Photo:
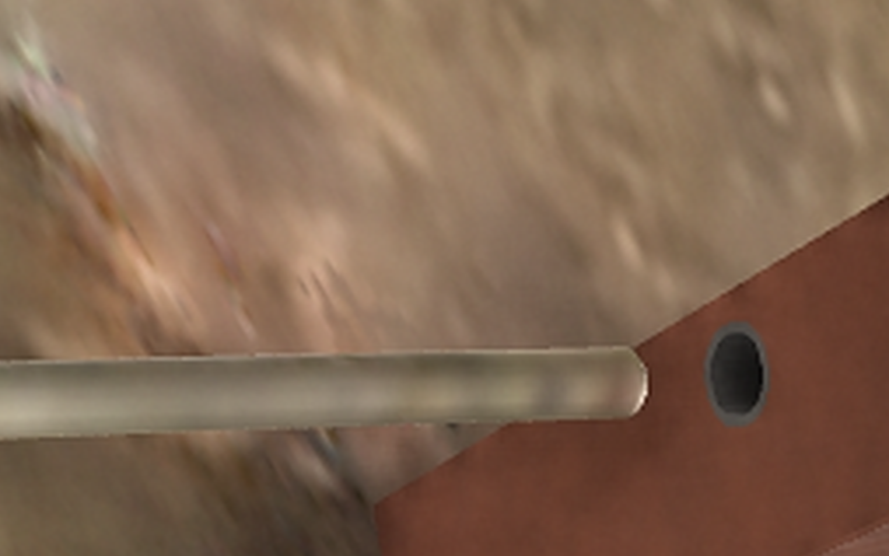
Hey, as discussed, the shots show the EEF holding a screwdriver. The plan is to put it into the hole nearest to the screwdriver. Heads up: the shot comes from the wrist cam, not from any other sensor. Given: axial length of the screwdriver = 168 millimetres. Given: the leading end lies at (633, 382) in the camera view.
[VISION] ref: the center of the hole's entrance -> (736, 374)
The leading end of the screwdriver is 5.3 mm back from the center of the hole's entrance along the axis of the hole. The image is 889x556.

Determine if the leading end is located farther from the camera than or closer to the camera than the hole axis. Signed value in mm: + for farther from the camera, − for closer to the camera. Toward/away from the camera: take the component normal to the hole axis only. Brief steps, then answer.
Leading end at (633, 382), hole at (736, 374)
Gap along the axis ≈ 5.3 mm
Pushed straight in, it lands at (687, 383)
Its miss has a component of 49.4 px farther from the camera
Scale that way ≈ 8.07 px/mm
Offset = 49.4 / 8.07 = 6.1 mm
Answer: 6.1
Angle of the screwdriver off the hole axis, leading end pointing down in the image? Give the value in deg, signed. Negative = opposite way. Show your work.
Leading end at (633, 382)
30 mm back along its center line: (294, 383)
If it were straight, that would be at (308, 381)
The difference has a component of 1.8 px down in the image
At about 13.33 px/mm, that's 1.8 / 13.33 = 0.1 mm
Its tail end leans asin(0.1 / 30) = 0° that way
Answer: 0
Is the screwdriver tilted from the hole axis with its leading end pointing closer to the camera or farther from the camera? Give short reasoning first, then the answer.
If it were straight, the screwdriver would be seen about 53° from end-on
It's seen about 57° from end-on
Its tail end leans 57 - 53 = 4° farther from the camera, so its leading end points closer to the camera
Answer: Closer
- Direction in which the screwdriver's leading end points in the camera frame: [0.92, -0.01, 0.39]
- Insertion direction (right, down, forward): [0.89, -0.01, 0.46]
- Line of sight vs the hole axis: 51°
